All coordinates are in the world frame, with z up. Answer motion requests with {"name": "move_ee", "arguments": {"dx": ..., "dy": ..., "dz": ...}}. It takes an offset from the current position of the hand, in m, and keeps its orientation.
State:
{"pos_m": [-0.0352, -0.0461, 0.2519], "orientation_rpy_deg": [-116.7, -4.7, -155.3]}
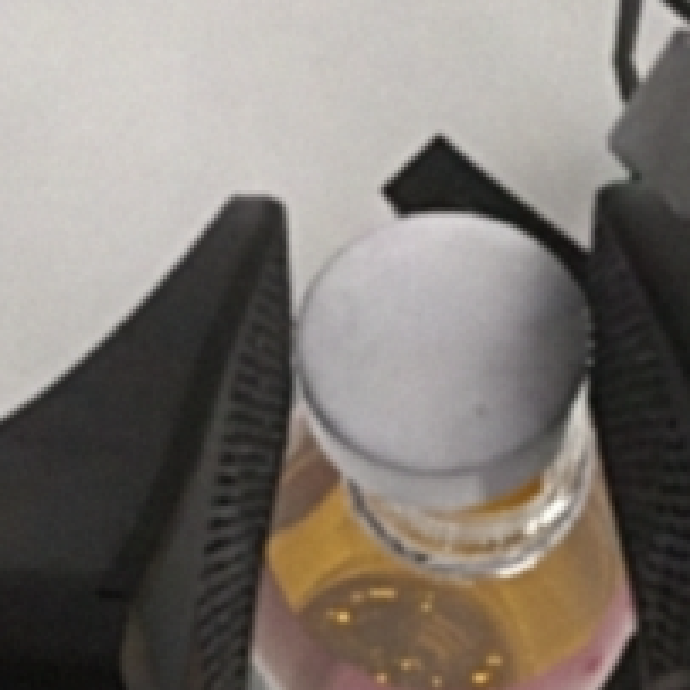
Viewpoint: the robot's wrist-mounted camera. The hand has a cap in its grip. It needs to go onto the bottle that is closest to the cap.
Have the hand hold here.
{"name": "move_ee", "arguments": {"dx": 0.0000, "dy": 0.0000, "dz": 0.0000}}

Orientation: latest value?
[-116.7, -4.7, -155.3]
